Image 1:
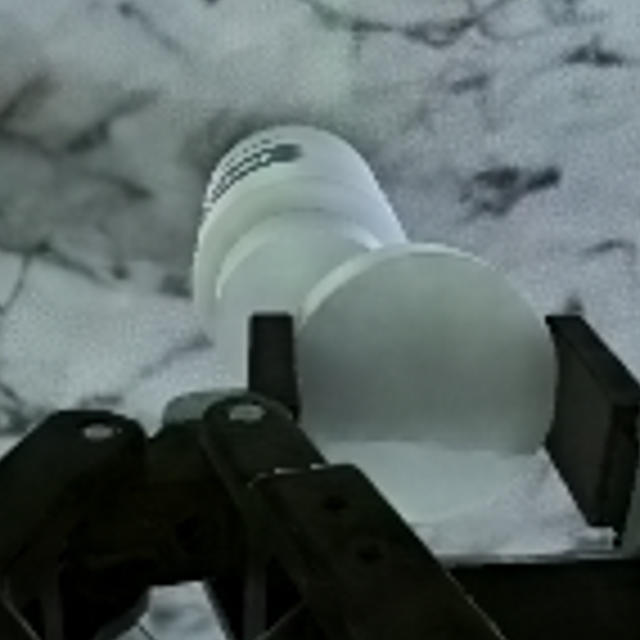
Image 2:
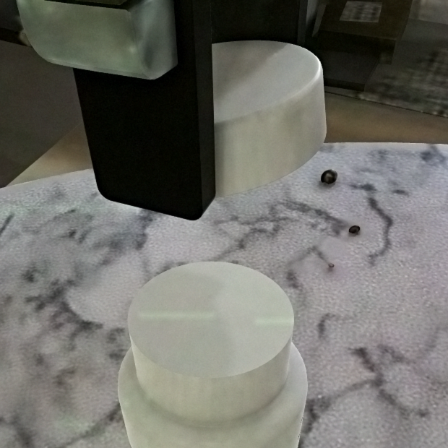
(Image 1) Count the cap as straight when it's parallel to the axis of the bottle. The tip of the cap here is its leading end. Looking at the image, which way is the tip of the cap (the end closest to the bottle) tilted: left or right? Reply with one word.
left

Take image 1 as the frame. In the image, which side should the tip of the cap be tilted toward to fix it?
Right

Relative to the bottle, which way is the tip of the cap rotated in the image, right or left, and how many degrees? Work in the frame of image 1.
Left, 3 degrees

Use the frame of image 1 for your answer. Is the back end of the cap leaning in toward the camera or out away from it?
toward

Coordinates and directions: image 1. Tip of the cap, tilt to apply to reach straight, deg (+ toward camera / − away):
10°

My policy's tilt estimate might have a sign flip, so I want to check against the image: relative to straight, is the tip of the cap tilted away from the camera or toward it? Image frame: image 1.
The tip is tilted away from the camera.

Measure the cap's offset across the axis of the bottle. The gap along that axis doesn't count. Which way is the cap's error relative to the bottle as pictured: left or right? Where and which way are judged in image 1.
Right

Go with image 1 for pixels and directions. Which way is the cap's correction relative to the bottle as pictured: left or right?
Left
